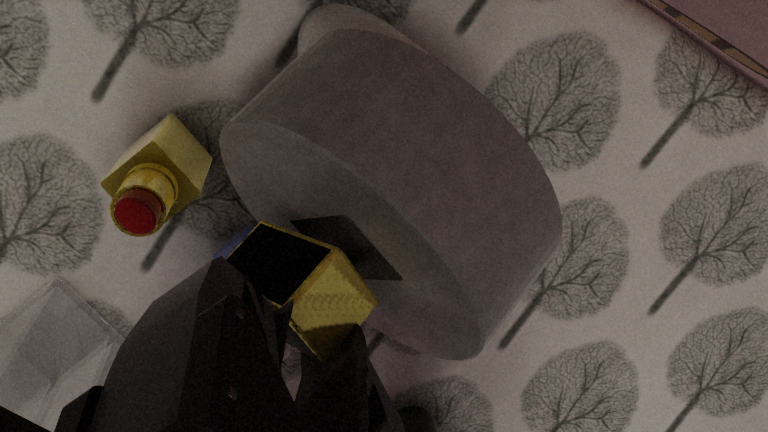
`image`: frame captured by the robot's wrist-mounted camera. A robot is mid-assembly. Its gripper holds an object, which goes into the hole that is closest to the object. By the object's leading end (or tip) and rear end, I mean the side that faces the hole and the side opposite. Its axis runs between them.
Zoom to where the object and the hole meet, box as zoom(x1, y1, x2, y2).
zoom(270, 150, 470, 350)
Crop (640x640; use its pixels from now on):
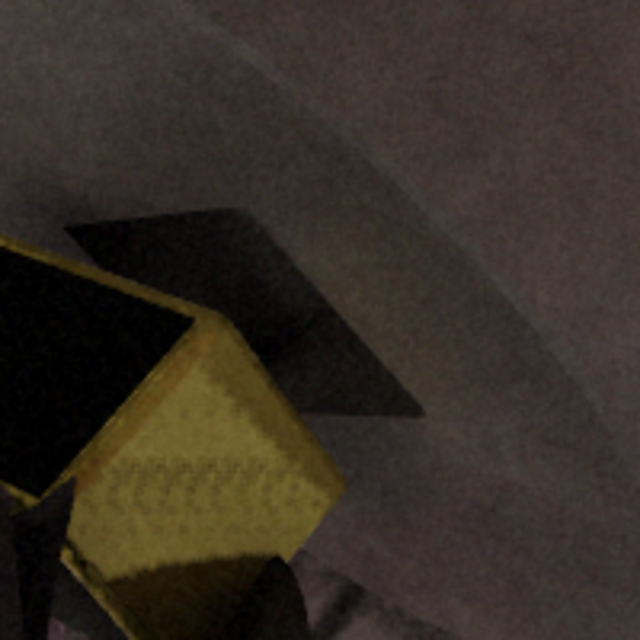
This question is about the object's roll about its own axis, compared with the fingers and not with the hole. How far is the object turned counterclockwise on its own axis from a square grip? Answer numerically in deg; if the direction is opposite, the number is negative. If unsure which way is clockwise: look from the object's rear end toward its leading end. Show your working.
Across its leading end, its midline runs from (96, 260) to (226, 430)
Square in the fingers, that would run from (84, 256) to (238, 434)
So it's rolled about 10° clockwise
So: -10
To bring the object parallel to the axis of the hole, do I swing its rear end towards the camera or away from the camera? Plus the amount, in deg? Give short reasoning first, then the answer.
If it were straight, the object would be seen about 73° from end-on
It's seen about 74° from end-on
Its rear end leans 74 - 73 = 1° away from the camera, so its leading end points towards the camera
So: 1° towards
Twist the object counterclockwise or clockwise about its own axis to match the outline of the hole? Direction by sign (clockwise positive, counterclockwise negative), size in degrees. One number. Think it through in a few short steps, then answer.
Across its leading end, its midline runs from (96, 260) to (226, 430)
Matched to the hole, that would run from (75, 256) to (248, 436)
So it's rolled about 19° clockwise
So: -19
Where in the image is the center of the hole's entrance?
(236, 317)
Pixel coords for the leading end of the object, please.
(163, 347)
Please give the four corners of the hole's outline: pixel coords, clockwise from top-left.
(62, 226), (242, 205), (432, 418), (231, 411)
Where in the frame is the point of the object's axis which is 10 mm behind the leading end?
(83, 439)
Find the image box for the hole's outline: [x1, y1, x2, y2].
[62, 205, 432, 418]
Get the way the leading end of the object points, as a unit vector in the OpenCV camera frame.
[0.61, -0.71, 0.35]
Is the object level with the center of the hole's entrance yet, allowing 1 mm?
No
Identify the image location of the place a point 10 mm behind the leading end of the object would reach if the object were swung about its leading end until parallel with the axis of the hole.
(82, 437)
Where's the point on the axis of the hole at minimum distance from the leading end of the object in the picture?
(195, 363)
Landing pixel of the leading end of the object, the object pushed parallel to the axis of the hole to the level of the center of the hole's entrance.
(204, 302)
